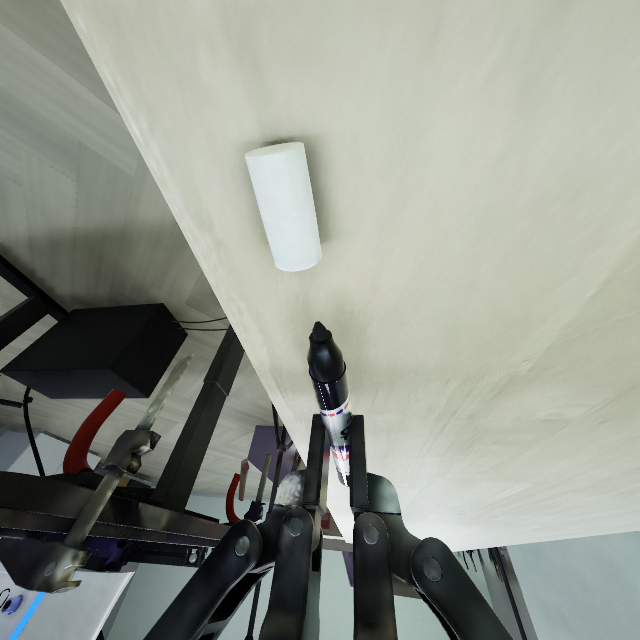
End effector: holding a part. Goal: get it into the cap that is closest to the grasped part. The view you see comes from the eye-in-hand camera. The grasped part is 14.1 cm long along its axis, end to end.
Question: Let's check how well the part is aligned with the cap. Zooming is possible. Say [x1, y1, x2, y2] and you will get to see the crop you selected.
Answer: [200, 180, 410, 390]
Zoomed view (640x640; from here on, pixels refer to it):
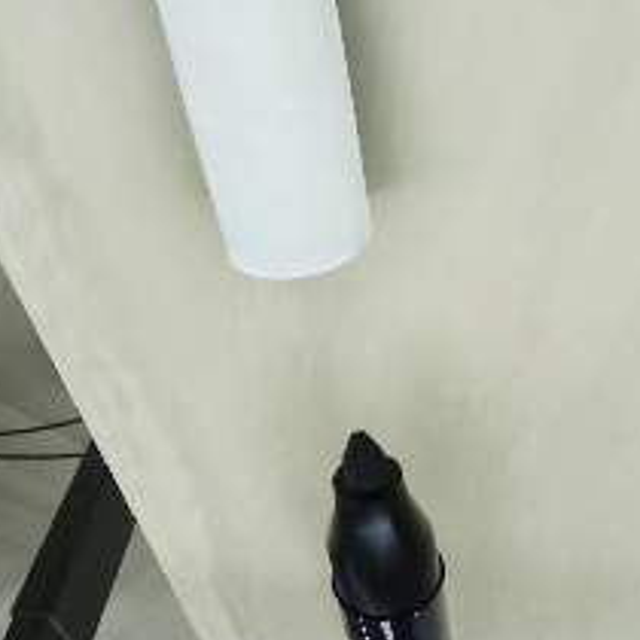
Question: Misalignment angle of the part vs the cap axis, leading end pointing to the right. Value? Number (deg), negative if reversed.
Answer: 0
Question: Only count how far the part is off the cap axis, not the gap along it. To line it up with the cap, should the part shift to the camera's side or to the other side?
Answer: the other side
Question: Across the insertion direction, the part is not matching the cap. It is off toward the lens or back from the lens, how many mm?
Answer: Toward the lens, 9.9 mm.
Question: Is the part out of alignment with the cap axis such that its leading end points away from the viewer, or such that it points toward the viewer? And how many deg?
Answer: 5° away
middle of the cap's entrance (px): (299, 238)
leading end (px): (358, 433)
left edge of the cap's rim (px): (230, 252)
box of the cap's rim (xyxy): [230, 204, 369, 277]
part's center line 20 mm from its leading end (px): (383, 555)
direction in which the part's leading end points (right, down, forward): [-0.15, -0.77, -0.62]
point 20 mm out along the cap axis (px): (333, 389)
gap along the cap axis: 18.4 mm
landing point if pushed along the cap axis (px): (328, 287)
